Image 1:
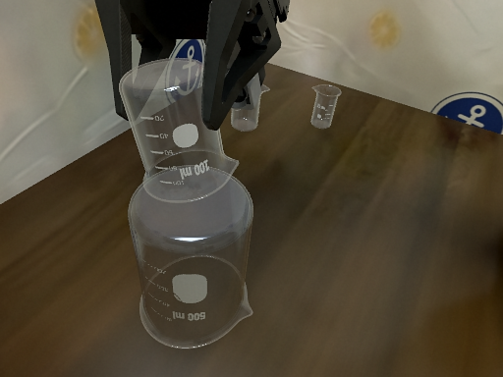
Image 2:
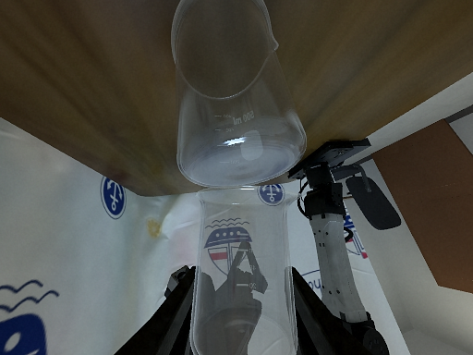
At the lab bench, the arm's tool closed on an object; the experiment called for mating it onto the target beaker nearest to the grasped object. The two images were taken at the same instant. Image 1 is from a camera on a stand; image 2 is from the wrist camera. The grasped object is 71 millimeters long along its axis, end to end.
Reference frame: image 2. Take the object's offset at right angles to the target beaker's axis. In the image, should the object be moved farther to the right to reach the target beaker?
Yes

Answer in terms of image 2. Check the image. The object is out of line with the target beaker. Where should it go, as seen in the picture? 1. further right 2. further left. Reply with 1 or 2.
1

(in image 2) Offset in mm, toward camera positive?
4 mm

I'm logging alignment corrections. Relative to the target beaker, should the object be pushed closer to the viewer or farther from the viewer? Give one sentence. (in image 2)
It should be pushed farther from the viewer.

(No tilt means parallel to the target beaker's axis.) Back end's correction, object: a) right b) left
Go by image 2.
a

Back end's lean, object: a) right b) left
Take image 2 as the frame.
b

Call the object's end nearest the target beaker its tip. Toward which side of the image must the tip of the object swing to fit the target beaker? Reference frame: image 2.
Left
